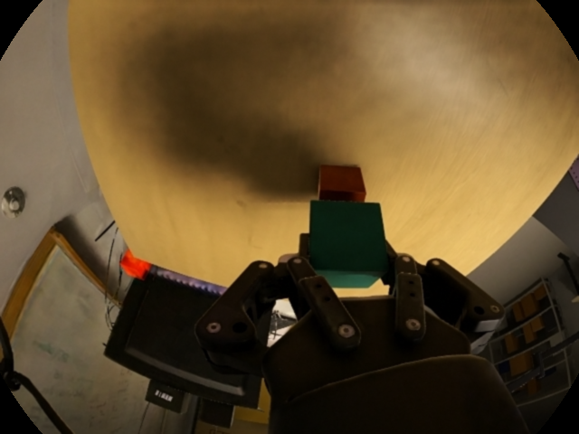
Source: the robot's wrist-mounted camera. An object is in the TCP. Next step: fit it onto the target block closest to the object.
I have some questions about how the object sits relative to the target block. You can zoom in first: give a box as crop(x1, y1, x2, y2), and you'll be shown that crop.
crop(250, 160, 420, 330)
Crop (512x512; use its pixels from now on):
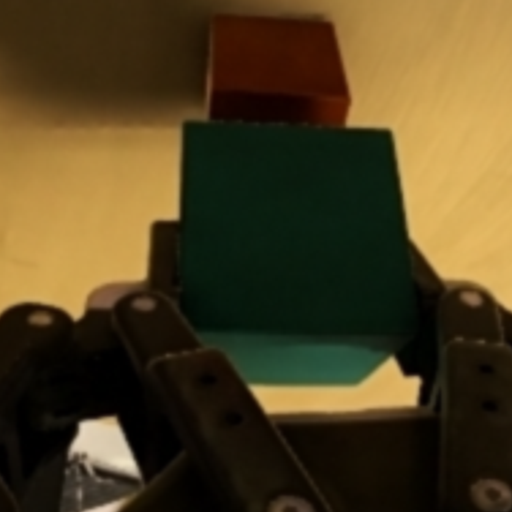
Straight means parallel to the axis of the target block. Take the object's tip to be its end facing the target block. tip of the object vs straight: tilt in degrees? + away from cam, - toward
-14°
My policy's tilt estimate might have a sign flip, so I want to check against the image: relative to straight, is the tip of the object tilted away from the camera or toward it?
The tip is tilted toward the camera.
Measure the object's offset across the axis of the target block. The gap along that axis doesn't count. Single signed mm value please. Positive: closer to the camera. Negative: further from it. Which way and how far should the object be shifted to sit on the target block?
-7
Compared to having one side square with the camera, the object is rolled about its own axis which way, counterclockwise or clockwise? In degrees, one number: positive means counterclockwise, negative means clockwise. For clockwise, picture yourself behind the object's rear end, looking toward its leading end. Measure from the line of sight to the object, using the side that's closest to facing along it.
-10
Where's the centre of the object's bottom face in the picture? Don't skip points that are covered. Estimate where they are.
[276, 175]
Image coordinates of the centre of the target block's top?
[274, 145]
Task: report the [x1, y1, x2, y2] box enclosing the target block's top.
[201, 87, 354, 196]
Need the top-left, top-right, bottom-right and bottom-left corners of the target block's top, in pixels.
[210, 87], [354, 98], [328, 196], [201, 188]
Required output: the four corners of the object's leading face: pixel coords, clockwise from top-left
[182, 117], [394, 126], [347, 219], [178, 214]
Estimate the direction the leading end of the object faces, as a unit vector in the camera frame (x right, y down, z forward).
[0.08, -0.86, 0.50]
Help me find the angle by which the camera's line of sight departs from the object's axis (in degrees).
60 degrees
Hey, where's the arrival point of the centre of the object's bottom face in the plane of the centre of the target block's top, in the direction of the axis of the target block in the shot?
[273, 127]
